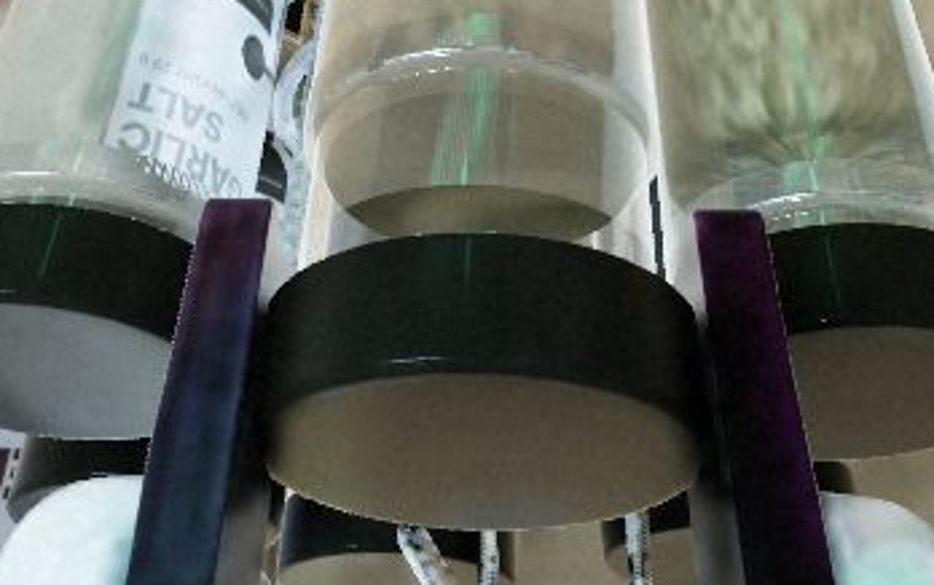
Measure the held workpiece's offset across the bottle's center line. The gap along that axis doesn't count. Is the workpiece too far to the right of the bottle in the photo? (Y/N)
Y

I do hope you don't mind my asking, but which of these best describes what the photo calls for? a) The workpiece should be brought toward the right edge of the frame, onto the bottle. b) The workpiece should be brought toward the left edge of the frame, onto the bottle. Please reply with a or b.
b

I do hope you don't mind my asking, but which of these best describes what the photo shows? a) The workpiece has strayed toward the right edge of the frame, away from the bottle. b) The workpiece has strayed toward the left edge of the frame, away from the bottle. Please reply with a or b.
a

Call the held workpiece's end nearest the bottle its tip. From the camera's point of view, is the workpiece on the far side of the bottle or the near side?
The near side

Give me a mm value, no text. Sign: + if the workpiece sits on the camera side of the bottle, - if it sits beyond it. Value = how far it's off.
2.2

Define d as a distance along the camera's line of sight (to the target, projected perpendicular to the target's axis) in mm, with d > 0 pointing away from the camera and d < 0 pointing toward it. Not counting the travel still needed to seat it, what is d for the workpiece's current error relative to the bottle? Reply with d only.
-2.2
